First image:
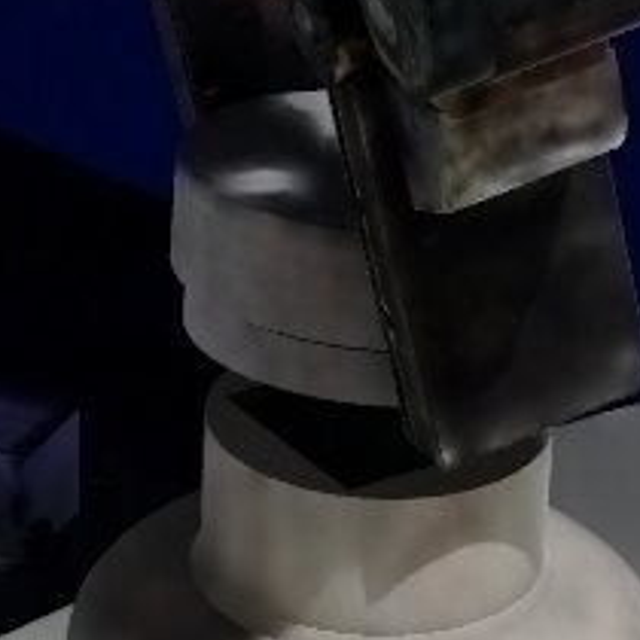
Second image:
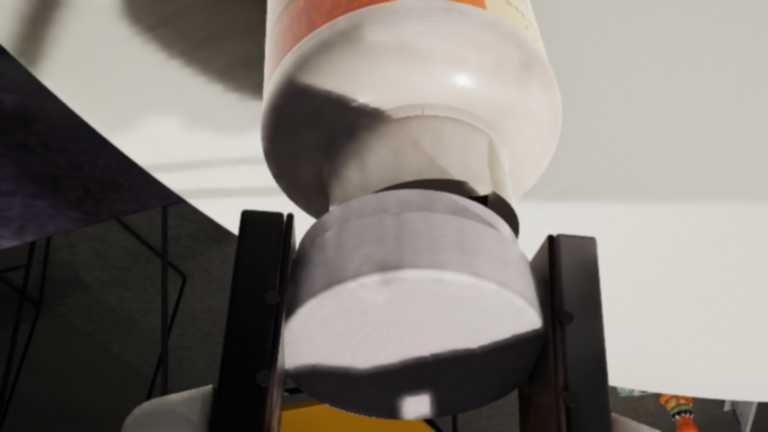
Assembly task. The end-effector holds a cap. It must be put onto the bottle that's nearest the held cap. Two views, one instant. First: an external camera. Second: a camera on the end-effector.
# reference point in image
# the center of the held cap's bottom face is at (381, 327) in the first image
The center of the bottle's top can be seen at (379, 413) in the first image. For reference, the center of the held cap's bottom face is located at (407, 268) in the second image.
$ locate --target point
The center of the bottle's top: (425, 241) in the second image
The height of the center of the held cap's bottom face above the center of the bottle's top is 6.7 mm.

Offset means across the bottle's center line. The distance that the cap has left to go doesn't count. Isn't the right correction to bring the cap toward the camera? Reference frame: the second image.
No

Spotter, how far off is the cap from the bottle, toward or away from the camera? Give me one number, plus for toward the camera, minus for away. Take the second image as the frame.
+2.3 mm

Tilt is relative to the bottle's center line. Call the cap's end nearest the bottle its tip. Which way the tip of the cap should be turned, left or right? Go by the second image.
It should be turned to the left.

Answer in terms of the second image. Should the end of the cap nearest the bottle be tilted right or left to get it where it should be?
left

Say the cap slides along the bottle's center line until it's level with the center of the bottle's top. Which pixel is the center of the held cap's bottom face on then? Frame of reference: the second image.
(404, 235)

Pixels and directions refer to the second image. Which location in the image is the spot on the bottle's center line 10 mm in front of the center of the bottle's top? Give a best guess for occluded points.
(431, 291)

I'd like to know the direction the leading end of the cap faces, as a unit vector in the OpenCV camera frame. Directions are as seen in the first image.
[-0.07, 0.93, 0.37]

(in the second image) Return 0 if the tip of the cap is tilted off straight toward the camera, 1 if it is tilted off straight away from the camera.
1

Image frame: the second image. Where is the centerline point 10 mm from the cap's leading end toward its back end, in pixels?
(409, 319)

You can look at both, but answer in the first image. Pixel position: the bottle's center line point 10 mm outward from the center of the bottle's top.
(383, 316)

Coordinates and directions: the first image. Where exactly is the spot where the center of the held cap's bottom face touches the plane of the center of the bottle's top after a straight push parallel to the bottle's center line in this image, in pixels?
(378, 392)
